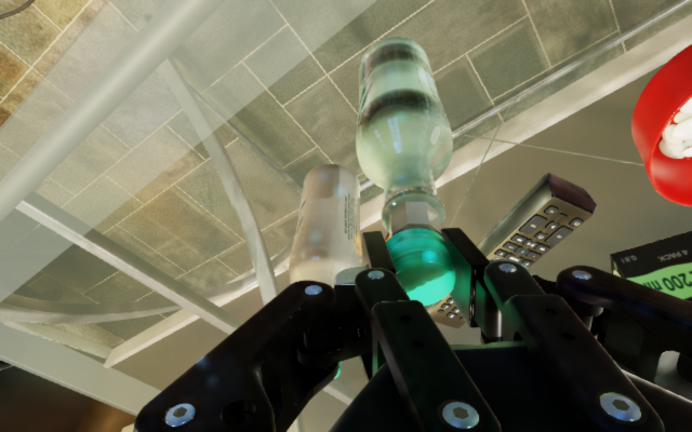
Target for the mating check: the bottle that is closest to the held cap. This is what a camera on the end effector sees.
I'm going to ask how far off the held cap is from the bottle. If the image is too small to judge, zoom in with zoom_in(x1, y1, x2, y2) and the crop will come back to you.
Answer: zoom_in(360, 180, 490, 310)
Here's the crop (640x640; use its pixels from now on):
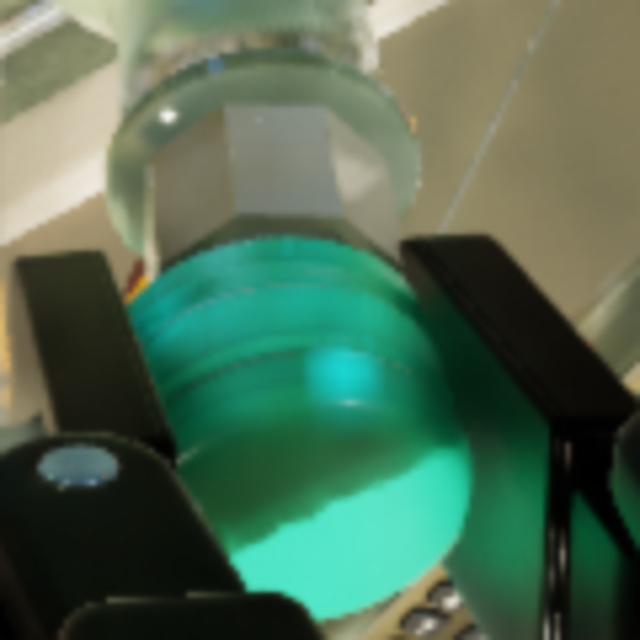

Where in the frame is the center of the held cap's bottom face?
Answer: (261, 357)

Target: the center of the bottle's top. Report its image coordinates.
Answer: (277, 305)

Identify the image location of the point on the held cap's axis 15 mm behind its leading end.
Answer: (297, 506)

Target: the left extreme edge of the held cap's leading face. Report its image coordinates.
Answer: (95, 386)

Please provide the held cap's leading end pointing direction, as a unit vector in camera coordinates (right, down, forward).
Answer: [-0.06, -0.65, 0.76]

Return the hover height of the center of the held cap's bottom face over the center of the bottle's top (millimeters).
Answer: 5.1 mm

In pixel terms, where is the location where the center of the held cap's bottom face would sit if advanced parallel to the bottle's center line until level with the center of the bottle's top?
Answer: (255, 309)

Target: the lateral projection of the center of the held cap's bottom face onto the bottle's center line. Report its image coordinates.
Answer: (283, 352)

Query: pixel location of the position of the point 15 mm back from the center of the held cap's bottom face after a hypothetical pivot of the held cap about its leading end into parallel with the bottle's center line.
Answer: (279, 509)

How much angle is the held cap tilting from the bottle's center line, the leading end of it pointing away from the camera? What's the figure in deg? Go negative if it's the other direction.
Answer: 0

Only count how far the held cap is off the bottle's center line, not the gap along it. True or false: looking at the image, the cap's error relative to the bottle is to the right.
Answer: False

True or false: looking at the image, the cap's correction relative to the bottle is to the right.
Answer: True
